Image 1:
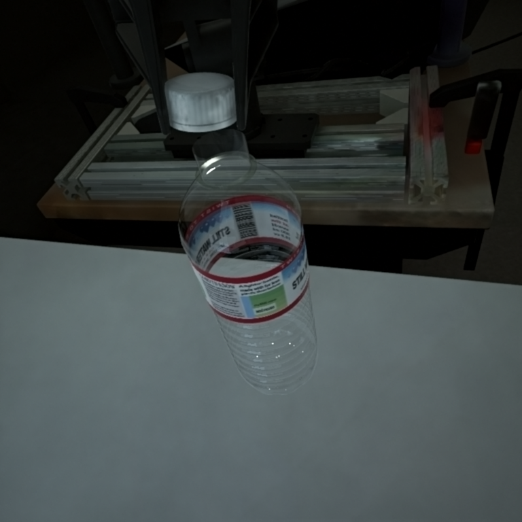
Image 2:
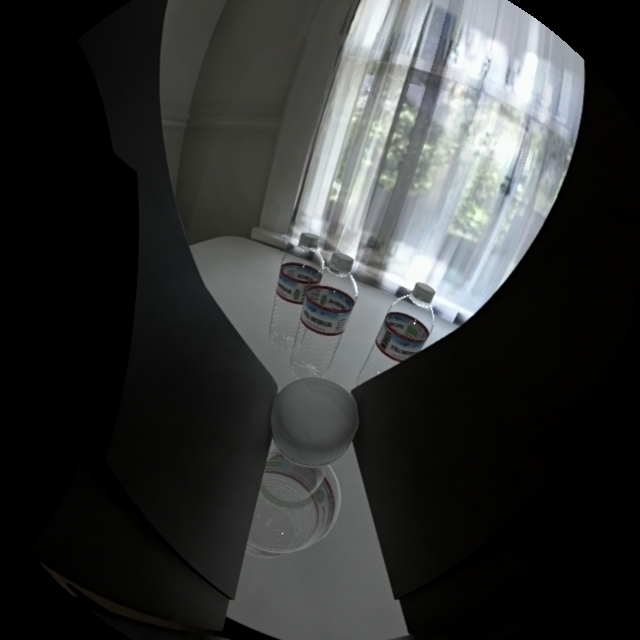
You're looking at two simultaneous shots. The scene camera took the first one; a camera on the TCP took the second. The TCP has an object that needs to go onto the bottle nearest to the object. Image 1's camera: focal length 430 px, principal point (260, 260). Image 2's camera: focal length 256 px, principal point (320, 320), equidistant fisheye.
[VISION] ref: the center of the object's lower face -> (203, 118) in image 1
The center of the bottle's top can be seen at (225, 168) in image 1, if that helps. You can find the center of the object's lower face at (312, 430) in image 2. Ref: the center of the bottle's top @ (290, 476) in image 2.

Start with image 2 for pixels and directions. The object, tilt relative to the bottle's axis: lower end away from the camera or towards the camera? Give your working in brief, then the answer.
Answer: Lower end at (312, 430)
10 mm back along its center line: (314, 417)
If it were straight, that would be at (319, 414)
The difference has a component of 3.8 px towards the camera
At about 2.41 px/mm, that's 3.8 / 2.41 = 1.6 mm
Its back end leans asin(1.6 / 10) = 9° that way, so its lower end points away from the camera
So: away
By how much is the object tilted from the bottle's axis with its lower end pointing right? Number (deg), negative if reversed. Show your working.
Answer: Lower end at (312, 430)
10 mm back along its center line: (314, 417)
If it were straight, that would be at (319, 414)
The difference has a component of 3.3 px left
At about 3.08 px/mm, that's 3.3 / 3.08 = 1.1 mm
Its back end leans asin(1.1 / 10) = 6° that way, so its lower end points right
So: 6
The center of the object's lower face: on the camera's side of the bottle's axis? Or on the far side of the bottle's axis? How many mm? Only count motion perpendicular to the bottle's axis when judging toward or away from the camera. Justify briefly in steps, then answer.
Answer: Image 2: lower end at (312, 430), bottle at (290, 476)
Image 1: lower end at (203, 118), bottle at (225, 168)
Let g be the gap along the axis, d the offset away from image 2's camera, and s the offset to the right in image 2
s ≈ 0.2 mm
In image 2 it looks 18.4 mm out along the axis: 0.38 g + 0.92 d = 18.4
In image 1 it looks 21.6 mm out along the axis: 0.84 g - 0.49 d + 0.23 s = 21.6
Solving: g = 30.1 mm, d = 7.6 mm
So: far side, 7.6 mm
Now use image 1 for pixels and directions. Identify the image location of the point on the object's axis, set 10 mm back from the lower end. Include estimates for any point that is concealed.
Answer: (200, 93)
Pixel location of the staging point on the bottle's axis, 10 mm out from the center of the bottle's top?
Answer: (220, 149)
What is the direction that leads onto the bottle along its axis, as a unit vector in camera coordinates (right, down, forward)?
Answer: [0.17, 0.68, 0.71]
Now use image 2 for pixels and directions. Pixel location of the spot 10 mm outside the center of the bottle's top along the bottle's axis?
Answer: (294, 467)
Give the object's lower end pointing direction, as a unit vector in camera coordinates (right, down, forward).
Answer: [-0.10, 0.76, 0.64]
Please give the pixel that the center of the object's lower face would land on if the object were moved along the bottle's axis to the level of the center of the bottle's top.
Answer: (296, 462)
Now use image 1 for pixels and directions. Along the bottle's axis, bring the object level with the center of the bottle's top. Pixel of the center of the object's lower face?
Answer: (220, 177)
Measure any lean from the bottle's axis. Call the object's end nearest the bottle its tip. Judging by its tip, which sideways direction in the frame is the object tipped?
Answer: Left
